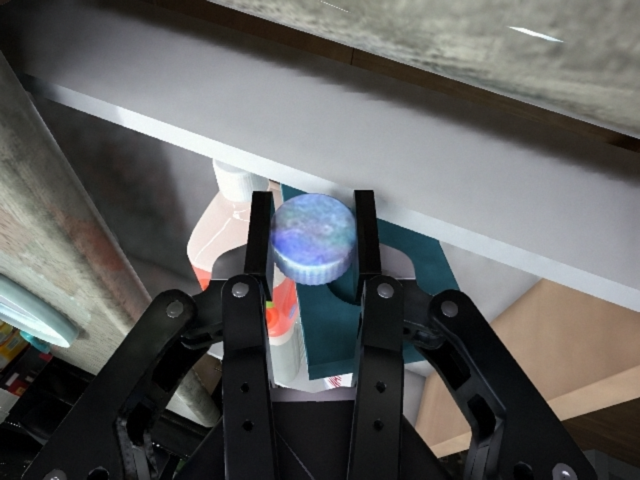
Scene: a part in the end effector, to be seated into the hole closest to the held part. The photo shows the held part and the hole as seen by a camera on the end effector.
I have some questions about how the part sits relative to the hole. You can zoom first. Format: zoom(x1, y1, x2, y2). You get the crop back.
zoom(180, 160, 430, 410)
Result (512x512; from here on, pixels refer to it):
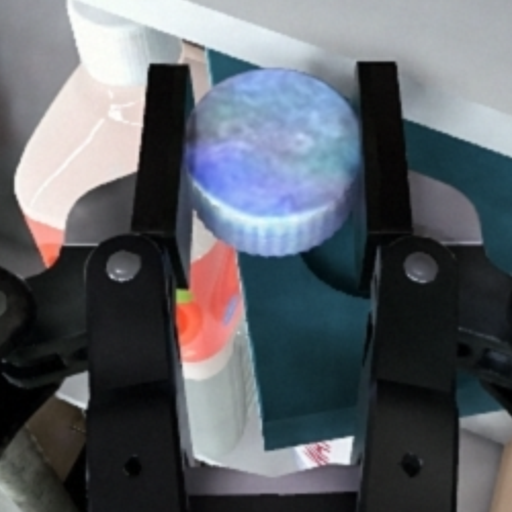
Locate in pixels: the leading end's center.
[273, 178]
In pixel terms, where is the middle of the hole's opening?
[372, 228]
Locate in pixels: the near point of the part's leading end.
[265, 257]
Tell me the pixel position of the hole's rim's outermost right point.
[452, 232]
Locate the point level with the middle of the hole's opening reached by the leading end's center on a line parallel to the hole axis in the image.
[275, 243]
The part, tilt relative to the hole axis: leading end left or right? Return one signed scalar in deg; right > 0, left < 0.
-2
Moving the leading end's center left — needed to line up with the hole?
no
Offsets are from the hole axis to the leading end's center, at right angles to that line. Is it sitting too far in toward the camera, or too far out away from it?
Too far in toward the camera
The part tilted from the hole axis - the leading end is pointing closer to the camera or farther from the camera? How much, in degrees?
7 degrees farther
